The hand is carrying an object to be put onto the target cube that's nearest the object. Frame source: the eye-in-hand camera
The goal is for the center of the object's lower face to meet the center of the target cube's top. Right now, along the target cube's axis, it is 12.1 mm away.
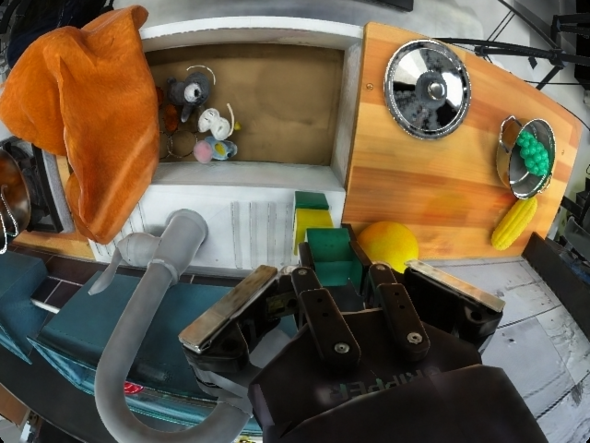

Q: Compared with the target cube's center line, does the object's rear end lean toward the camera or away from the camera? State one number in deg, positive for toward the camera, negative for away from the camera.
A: -14

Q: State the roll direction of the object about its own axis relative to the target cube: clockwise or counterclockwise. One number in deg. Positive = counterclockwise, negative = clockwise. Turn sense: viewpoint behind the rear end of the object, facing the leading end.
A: 2

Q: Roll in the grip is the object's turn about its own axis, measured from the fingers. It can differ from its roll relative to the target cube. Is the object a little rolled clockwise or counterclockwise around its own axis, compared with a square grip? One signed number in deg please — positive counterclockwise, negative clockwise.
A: -2

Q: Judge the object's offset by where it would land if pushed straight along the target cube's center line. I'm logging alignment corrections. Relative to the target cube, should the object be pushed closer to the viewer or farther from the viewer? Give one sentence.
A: It should be pushed farther from the viewer.

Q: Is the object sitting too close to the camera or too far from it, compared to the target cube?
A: Too close

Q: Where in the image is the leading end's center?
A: (324,241)

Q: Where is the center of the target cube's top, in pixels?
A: (313,242)

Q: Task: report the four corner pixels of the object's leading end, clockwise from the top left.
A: (306,227), (347,227), (339,253), (302,254)

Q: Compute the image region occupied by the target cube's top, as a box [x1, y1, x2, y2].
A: [293, 225, 334, 257]

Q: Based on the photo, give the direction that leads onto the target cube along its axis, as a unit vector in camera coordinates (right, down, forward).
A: [-0.03, -0.50, 0.87]

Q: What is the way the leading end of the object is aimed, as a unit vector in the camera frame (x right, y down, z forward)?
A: [-0.05, -0.69, 0.72]

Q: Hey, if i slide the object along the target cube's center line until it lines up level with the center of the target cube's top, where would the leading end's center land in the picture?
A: (322,232)

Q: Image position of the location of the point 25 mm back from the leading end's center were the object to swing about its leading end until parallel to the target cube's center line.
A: (329,263)
